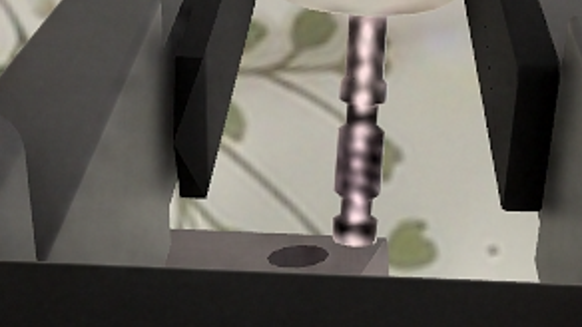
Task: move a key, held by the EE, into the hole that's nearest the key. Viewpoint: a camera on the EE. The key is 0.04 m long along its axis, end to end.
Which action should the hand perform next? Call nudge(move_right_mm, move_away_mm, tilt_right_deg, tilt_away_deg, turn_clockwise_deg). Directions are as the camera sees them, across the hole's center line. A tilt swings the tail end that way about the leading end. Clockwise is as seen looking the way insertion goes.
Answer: nudge(-6.7, 5.8, -6, -4, 0)

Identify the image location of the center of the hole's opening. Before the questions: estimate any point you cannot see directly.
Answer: (298, 256)

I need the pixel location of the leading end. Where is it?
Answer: (354, 240)

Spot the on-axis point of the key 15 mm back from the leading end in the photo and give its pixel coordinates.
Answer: (361, 111)

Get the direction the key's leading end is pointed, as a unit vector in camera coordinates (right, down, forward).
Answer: [-0.05, 0.99, 0.16]

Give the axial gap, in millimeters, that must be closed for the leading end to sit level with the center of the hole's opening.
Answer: 4 mm

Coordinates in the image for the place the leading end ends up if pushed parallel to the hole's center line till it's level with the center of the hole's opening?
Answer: (356, 270)
